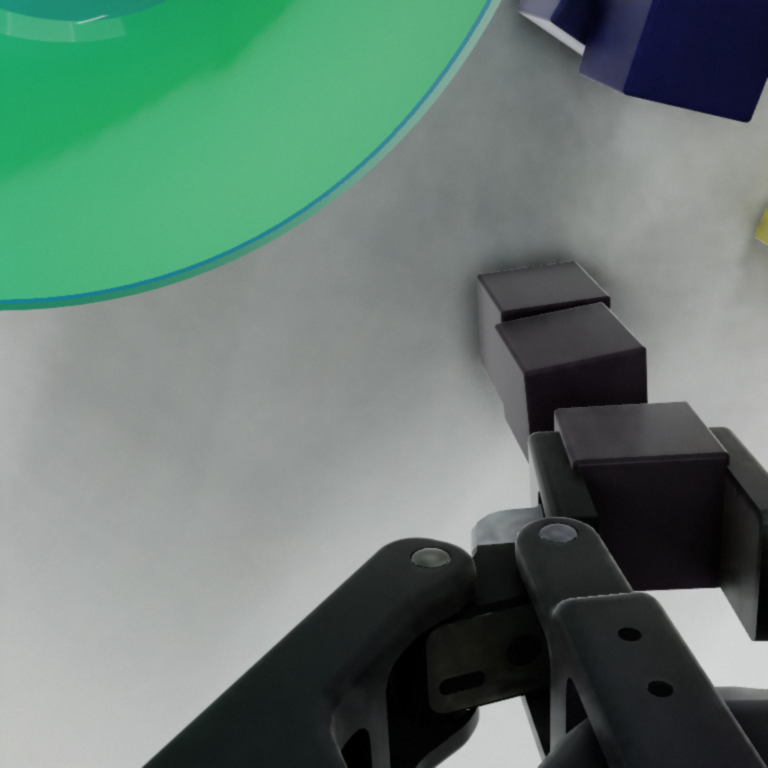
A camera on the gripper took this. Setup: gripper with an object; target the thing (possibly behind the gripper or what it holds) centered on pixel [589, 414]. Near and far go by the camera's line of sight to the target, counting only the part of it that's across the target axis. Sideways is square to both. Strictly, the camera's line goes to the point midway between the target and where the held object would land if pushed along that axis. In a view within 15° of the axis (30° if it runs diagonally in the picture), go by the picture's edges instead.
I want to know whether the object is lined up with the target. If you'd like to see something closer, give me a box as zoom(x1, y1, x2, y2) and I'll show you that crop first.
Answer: zoom(418, 270, 768, 620)
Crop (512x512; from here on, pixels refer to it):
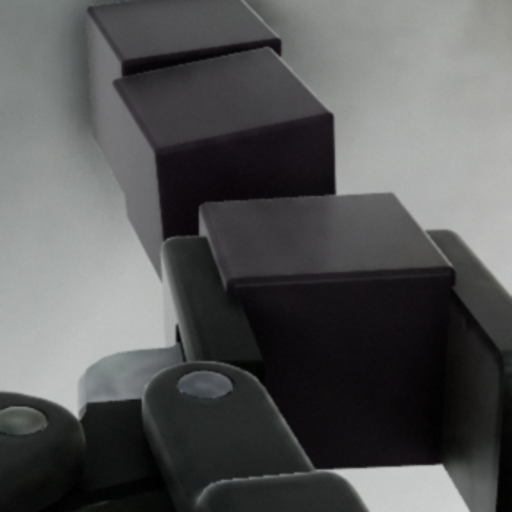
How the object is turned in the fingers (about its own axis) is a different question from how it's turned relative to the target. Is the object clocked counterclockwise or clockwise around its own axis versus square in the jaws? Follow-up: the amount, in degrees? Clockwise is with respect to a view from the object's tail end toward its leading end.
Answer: 1.4° counterclockwise
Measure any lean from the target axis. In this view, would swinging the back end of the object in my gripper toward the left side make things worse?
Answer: Yes
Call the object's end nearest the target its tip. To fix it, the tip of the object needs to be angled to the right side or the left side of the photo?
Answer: It needs to be angled to the left side.
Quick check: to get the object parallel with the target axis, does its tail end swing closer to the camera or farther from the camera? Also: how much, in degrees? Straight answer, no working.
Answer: 12.8° farther
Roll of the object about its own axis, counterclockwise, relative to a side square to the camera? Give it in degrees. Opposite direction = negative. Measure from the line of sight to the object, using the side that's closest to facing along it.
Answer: -23.6
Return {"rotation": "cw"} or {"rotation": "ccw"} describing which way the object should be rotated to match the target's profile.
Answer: {"rotation": "ccw"}
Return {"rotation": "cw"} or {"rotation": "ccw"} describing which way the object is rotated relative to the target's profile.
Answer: {"rotation": "cw"}
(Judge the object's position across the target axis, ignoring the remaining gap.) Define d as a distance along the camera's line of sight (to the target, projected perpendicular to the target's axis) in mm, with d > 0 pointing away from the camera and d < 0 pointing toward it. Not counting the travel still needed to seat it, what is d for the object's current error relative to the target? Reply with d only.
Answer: 4.0
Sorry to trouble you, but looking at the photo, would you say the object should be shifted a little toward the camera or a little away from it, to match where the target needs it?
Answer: toward
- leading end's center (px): (295, 284)
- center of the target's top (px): (251, 211)
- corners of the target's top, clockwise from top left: (155, 150), (337, 112), (340, 268), (170, 304)
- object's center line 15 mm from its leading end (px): (320, 335)
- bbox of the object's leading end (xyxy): [197, 189, 395, 374]
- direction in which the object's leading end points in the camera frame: [0.05, -0.33, 0.94]
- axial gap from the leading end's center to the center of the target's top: 13.7 mm
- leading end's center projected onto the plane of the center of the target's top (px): (260, 233)
